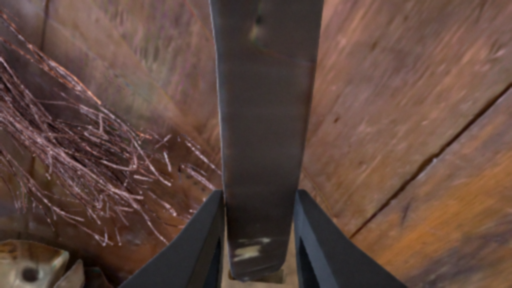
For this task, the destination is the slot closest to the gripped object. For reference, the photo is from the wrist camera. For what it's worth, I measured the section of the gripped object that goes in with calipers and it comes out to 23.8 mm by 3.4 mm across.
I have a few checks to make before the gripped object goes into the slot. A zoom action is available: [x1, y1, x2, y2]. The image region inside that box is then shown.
[130, 68, 350, 288]
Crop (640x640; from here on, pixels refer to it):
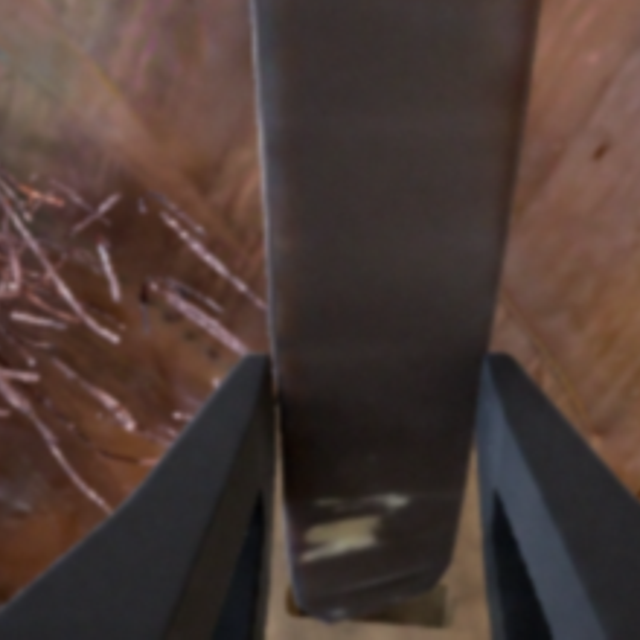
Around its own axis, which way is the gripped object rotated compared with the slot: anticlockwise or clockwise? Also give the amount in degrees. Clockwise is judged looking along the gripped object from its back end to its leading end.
Anticlockwise, 21°
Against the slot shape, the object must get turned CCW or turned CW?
CW
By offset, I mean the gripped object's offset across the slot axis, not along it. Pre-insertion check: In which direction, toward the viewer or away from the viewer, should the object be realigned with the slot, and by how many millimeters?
Away from the viewer, 13 mm
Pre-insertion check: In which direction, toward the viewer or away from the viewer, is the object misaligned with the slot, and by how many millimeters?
Toward the viewer, 13 mm
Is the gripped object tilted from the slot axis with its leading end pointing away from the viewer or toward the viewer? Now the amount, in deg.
Away, 6°
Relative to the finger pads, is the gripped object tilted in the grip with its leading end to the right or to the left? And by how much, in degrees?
Left, 1°
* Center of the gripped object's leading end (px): (370, 605)
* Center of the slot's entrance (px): (370, 600)
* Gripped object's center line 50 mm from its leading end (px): (377, 390)
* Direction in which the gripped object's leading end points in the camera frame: [-0.01, 0.74, 0.67]
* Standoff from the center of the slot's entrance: 19 mm
